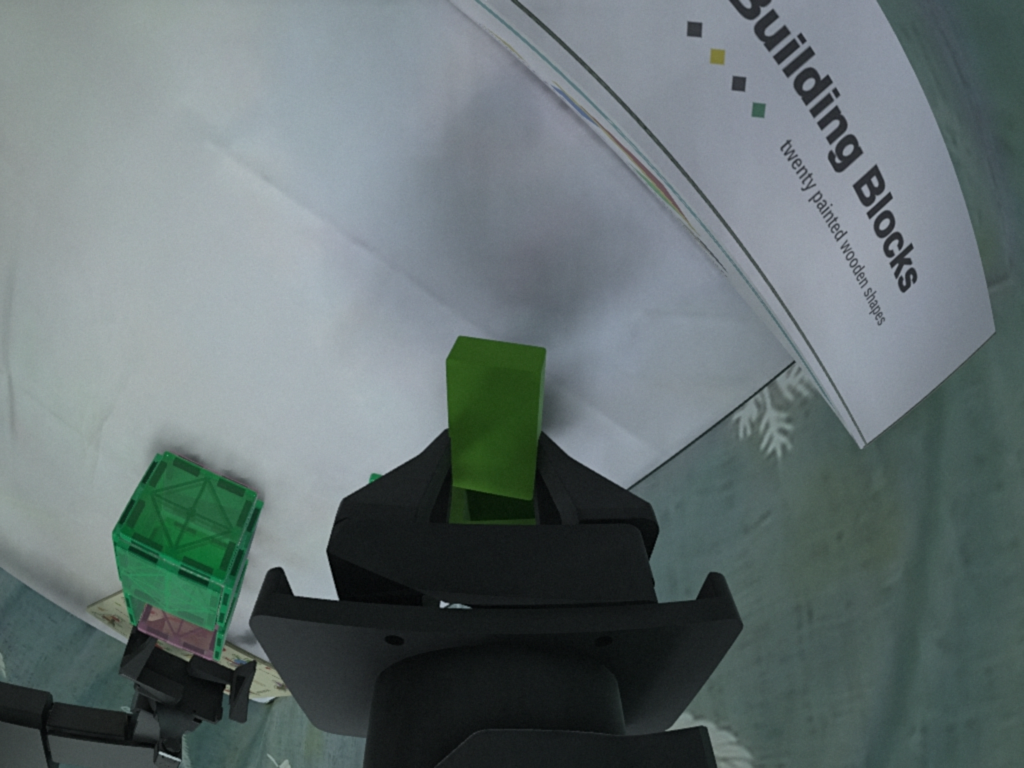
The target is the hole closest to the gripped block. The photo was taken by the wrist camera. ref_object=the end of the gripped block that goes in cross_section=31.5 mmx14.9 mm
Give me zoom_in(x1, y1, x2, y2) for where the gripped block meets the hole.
zoom_in(300, 250, 660, 610)
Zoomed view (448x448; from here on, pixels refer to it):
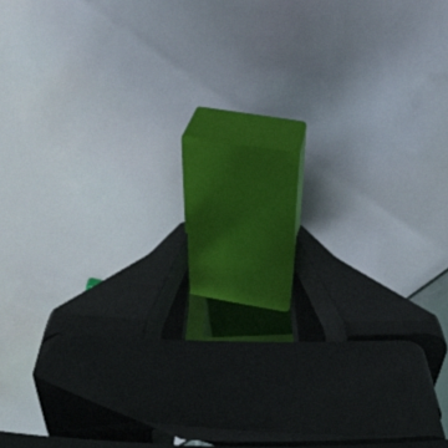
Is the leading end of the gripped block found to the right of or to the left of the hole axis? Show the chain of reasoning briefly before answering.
Leading end at [242, 286], hole at [257, 312]
Gap along the axis ≈ 24.1 mm
Pushed straight in, it lands at [247, 334]
Its miss has a component of 12.2 px to the left
Scale that way ≈ 2.96 px/mm
Offset = 12.2 / 2.96 = 4.1 mm
Answer: left
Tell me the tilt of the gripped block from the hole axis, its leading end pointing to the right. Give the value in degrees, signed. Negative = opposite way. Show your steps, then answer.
Leading end at [242, 286]
50 mm back along its center line: [252, 154]
If it were straight, that would be at [230, 152]
The difference has a component of 21.8 px to the right
At about 3.92 px/mm, that's 21.8 / 3.92 = 5.6 mm
Its back end leans asin(5.6 / 50) = 6° that way, so its leading end points to the left
Answer: -6
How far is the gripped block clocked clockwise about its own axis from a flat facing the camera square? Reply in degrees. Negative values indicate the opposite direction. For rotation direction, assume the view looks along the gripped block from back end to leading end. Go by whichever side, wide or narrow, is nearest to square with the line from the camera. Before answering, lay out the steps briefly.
Across its leading end, its midline runs from [193, 276] to [292, 294]
Square to the camera, that would run from [192, 282] to [292, 289]
So it's rolled about 8° clockwise
Answer: 8
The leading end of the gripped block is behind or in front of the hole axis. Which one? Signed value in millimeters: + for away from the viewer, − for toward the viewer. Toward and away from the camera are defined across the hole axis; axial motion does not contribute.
-9.2
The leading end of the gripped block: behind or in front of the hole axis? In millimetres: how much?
in front, 9.2 mm
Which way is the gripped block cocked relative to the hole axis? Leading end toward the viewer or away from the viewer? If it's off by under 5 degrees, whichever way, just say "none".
none
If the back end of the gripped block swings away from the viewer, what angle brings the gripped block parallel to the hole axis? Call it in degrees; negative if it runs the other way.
1
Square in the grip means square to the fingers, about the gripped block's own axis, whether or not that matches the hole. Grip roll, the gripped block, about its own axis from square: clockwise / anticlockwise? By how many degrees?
clockwise, 12 degrees
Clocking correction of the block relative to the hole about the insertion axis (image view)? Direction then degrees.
CCW 11 deg
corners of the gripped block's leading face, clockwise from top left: [199, 260], [295, 277], [288, 313], [187, 294]
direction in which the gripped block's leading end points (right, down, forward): [-0.07, 0.79, 0.61]
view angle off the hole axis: 40 degrees
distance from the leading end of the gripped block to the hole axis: 10.1 mm
